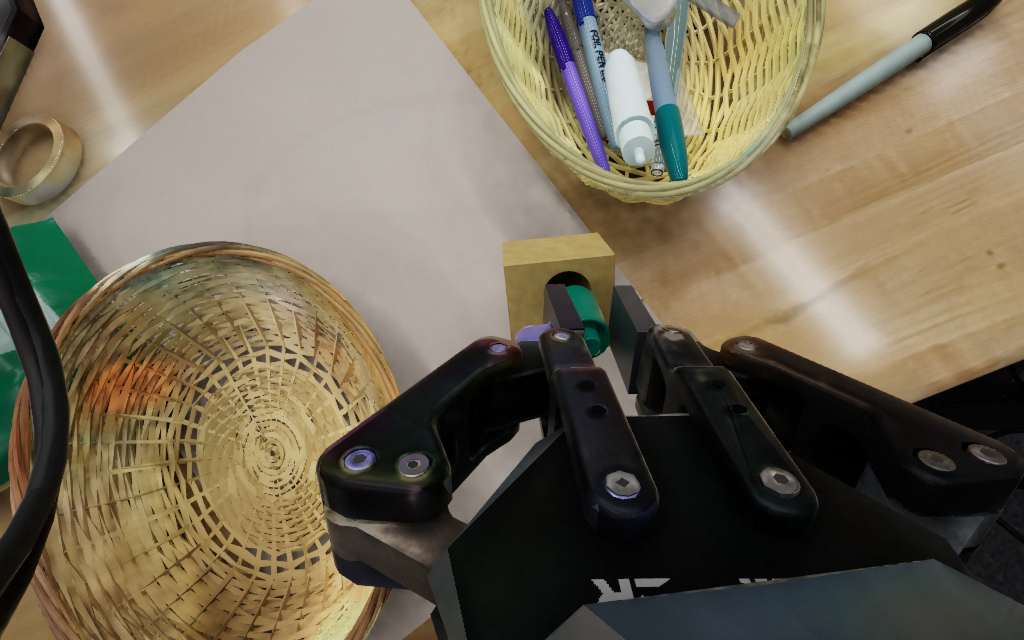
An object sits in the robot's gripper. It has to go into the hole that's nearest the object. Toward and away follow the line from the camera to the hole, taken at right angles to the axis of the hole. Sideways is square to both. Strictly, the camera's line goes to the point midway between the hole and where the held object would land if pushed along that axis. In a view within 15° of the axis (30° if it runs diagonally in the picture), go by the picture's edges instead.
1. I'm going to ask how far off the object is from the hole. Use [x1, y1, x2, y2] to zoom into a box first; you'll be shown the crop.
[500, 240, 640, 380]
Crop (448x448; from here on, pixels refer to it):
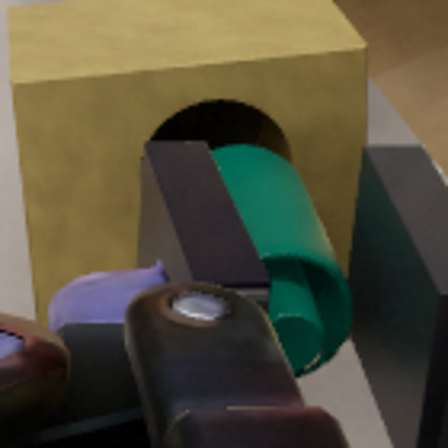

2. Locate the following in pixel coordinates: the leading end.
[236, 213]

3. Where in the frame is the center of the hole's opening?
[216, 173]

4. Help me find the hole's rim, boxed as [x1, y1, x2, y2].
[139, 99, 293, 243]

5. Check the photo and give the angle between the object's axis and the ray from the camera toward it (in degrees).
25 degrees

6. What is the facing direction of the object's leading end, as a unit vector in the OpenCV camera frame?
[-0.04, -0.41, 0.91]

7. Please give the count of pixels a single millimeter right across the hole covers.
7.9

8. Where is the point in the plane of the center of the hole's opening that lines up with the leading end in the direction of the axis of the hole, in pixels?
[235, 212]

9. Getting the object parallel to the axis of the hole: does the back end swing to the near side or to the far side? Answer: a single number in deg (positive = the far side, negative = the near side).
0

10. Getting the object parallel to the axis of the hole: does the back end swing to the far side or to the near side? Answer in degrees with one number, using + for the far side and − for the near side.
0

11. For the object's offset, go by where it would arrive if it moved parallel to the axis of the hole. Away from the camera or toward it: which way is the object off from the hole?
away

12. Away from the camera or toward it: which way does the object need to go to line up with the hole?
toward

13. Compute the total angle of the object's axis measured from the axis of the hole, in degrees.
1 degree

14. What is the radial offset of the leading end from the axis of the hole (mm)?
6.2 mm
